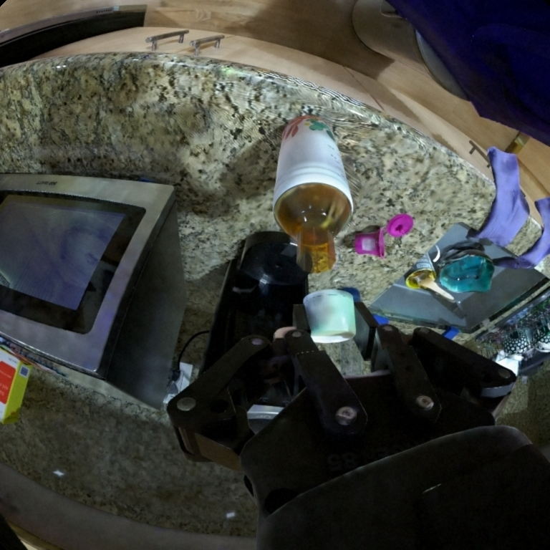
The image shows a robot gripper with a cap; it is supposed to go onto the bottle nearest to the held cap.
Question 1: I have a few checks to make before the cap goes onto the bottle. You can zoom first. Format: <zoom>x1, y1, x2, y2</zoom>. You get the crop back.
<zoom>250, 230, 390, 370</zoom>
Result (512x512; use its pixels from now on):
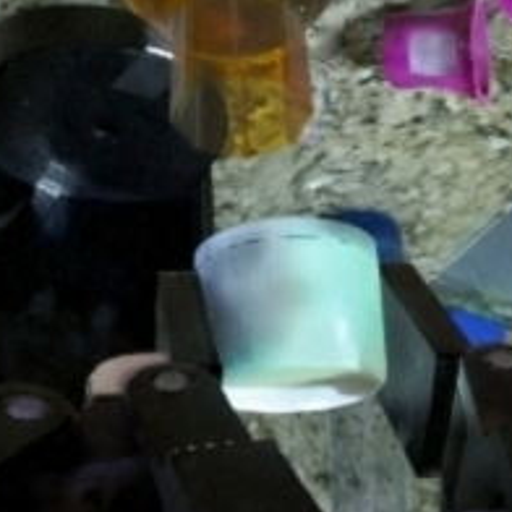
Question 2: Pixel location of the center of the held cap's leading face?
[285, 254]
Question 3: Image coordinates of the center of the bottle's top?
[241, 116]
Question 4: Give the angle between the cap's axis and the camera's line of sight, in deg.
67.1°
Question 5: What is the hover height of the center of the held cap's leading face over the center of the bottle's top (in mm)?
27.5 mm
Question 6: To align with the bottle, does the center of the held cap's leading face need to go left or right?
left
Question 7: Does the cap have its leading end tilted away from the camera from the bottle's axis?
no
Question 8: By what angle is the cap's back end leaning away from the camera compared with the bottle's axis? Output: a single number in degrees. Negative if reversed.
+7.8
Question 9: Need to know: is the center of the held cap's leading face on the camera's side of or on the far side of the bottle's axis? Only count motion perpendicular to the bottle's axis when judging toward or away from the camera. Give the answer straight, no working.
far side
